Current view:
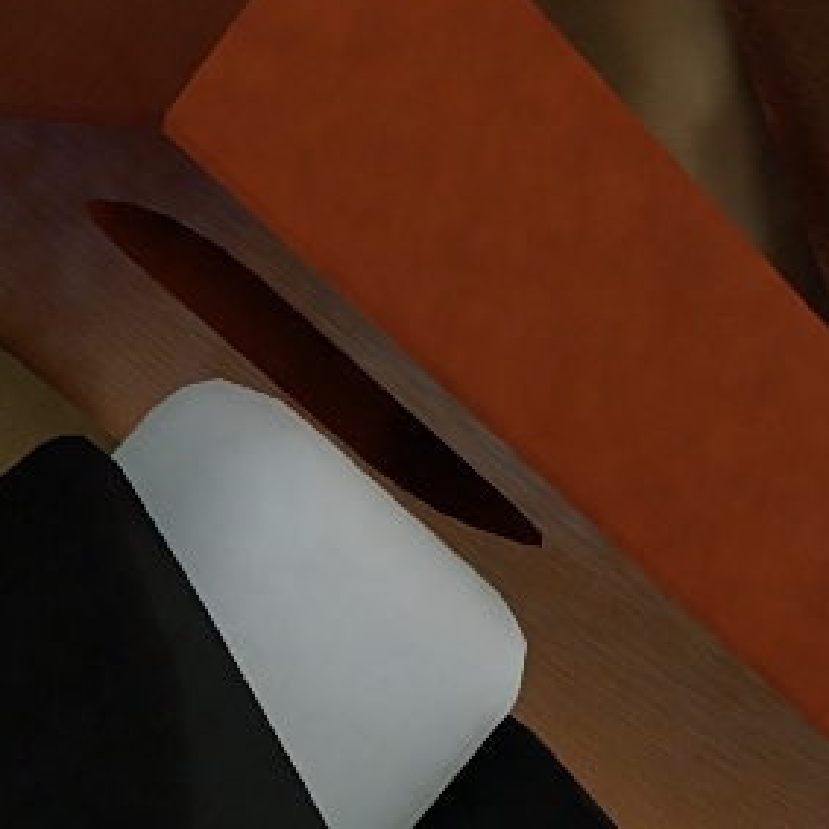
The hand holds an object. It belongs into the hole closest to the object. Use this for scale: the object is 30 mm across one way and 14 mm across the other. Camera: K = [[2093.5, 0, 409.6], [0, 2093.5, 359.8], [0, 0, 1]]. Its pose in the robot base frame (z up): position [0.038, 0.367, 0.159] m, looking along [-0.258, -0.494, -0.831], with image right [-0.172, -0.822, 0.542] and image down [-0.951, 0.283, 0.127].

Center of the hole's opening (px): (319, 380)
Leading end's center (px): (394, 500)
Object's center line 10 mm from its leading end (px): (278, 637)
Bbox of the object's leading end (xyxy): [232, 359, 540, 628]
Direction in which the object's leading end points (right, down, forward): [0.65, -0.76, 0.08]
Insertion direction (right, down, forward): [0.55, -0.80, 0.24]
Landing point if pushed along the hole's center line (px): (427, 452)
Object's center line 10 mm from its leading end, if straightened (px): (294, 649)
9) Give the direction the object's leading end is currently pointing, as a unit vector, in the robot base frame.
[0.59, -0.78, 0.19]
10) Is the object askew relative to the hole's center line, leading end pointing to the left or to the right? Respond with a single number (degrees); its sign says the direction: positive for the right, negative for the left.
6.1
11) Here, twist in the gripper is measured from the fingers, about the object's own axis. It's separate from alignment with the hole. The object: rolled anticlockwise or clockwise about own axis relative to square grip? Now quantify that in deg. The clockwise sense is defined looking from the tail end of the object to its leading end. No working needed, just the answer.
Clockwise, 16.6°
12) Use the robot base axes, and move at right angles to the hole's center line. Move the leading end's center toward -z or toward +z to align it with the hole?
-z
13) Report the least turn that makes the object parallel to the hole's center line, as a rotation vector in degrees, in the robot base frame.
[9, 7, 0]
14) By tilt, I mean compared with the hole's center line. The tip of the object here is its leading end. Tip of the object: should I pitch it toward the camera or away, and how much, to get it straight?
Away, 9.3°
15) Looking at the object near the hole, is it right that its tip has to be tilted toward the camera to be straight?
No
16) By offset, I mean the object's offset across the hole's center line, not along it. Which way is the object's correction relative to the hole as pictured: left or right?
Left
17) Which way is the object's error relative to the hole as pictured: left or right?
Right
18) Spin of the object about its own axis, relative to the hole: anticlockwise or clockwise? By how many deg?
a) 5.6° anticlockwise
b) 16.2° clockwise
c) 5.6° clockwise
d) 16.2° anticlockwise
b
